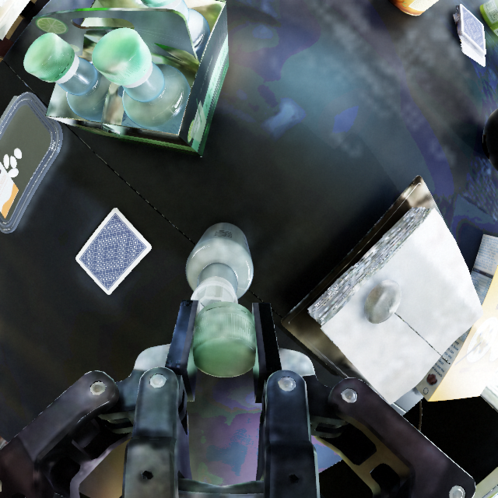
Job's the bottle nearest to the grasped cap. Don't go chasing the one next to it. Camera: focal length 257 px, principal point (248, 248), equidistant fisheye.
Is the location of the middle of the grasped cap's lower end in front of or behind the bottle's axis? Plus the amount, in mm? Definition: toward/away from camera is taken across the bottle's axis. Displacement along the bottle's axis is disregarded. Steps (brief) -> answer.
Leading end at (225, 323), bottle at (212, 315)
Gap along the axis ≈ 9.7 mm
Pushed straight on, it lands at (225, 313)
Its miss has a component of 3.8 px toward the viewer
Scale that way ≈ 1.9 px/mm
Offset = 3.8 / 1.9 = 2.0 mm
Answer: In front, 2.0 mm

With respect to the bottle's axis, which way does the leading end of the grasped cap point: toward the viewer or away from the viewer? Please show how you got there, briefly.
If it were straight, the grasped cap would be seen about 30° from end-on
It's seen about 44° from end-on
Its tail end leans 44 - 30 = 14° away from the viewer, so its leading end points toward the viewer
Answer: Toward

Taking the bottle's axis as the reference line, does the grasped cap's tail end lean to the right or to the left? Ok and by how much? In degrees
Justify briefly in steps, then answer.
Leading end at (225, 323)
20 mm back along its center line: (224, 360)
If it were straight, that would be at (223, 350)
The difference has a component of 2.0 px to the right
At about 2.75 px/mm, that's 2.0 / 2.75 = 0.7 mm
Its tail end leans asin(0.7 / 20) = 2° that way, so its leading end points to the left
Answer: Right, 2°
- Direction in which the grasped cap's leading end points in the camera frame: [-0.06, -0.45, 0.89]
